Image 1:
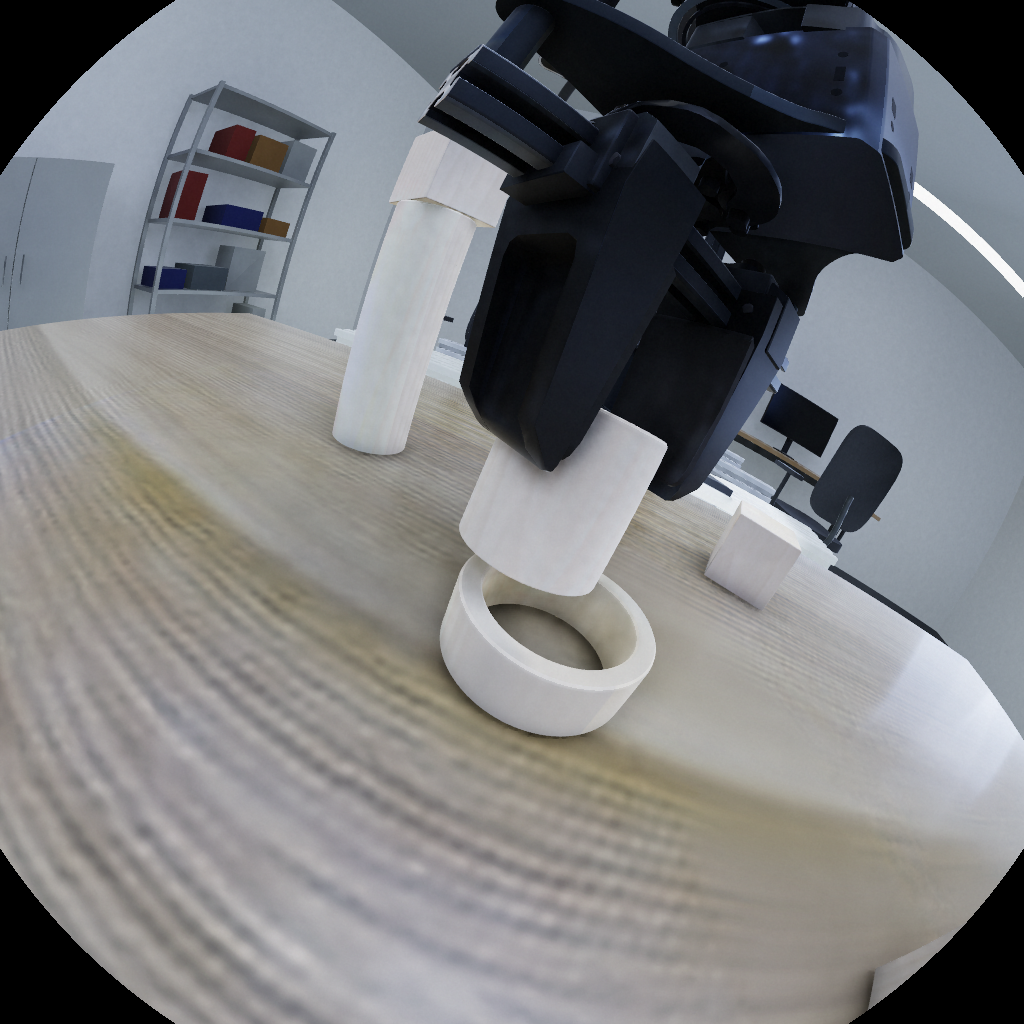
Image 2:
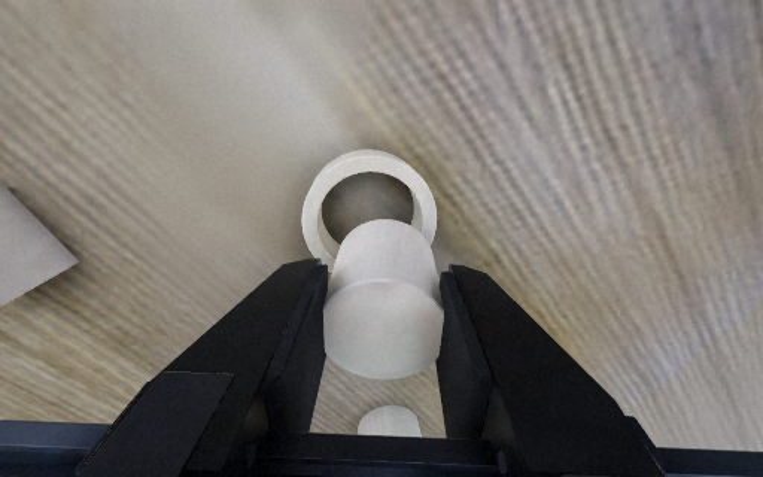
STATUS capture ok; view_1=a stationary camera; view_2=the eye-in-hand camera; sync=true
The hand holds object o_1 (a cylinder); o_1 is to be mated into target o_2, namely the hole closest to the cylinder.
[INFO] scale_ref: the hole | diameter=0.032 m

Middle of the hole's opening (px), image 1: (563, 604)
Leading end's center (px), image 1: (528, 553)
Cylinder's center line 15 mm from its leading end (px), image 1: (560, 485)
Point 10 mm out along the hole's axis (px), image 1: (585, 563)
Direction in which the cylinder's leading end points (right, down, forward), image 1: [-0.40, 0.87, 0.28]
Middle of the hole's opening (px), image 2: (370, 225)
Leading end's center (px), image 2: (385, 262)
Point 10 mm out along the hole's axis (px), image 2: (373, 237)
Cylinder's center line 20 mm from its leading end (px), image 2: (383, 303)
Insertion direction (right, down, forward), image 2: [-0.10, -0.38, 0.92]
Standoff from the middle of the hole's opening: 5 mm
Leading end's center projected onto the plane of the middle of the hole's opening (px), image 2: (383, 256)
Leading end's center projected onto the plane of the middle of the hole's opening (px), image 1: (519, 571)

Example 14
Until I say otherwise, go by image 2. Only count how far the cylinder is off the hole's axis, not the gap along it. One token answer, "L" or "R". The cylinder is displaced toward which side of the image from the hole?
R

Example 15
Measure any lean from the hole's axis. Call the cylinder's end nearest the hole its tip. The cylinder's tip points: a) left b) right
b

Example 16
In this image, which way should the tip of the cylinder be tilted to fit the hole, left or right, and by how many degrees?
Left, 8 degrees

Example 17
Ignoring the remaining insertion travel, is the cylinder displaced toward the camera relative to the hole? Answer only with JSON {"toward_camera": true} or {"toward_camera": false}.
{"toward_camera": false}

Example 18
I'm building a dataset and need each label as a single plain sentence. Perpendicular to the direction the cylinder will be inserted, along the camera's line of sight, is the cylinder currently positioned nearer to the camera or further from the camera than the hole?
It is positioned further from the camera.

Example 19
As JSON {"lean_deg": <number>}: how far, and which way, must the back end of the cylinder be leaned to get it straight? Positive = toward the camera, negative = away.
{"lean_deg": 3}

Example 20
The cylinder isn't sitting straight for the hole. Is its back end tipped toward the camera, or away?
Away
